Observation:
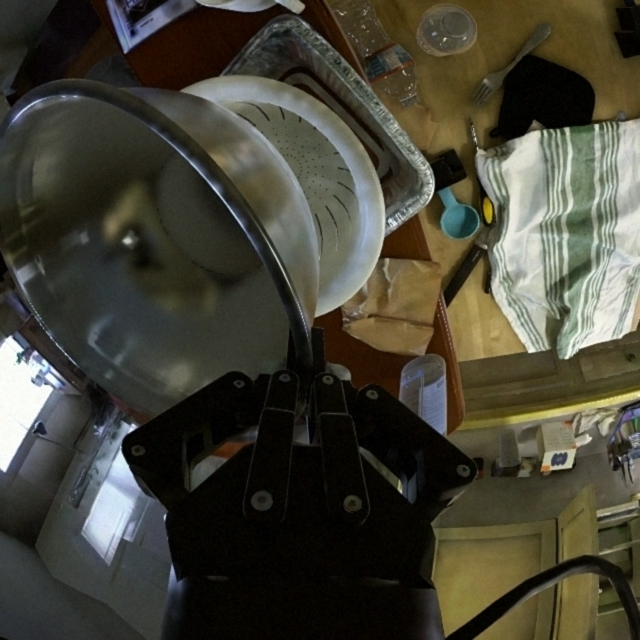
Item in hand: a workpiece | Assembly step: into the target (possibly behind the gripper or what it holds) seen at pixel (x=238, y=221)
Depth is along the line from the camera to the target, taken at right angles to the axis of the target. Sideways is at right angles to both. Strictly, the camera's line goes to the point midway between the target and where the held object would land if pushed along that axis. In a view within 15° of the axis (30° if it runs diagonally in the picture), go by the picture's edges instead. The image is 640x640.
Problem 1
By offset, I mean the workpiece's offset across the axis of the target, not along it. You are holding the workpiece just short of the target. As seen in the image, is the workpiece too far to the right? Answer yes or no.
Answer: No

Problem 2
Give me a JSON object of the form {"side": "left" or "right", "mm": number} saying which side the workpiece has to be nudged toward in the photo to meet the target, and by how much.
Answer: {"side": "right", "mm": 22.3}

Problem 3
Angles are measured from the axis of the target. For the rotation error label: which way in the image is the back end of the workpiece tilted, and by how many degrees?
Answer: Left, 4°

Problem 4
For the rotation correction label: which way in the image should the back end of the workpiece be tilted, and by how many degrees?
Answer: Right, 4°

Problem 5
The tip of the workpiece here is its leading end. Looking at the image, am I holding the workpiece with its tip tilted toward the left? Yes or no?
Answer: No

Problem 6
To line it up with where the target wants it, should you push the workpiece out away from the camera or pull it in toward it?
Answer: Push out
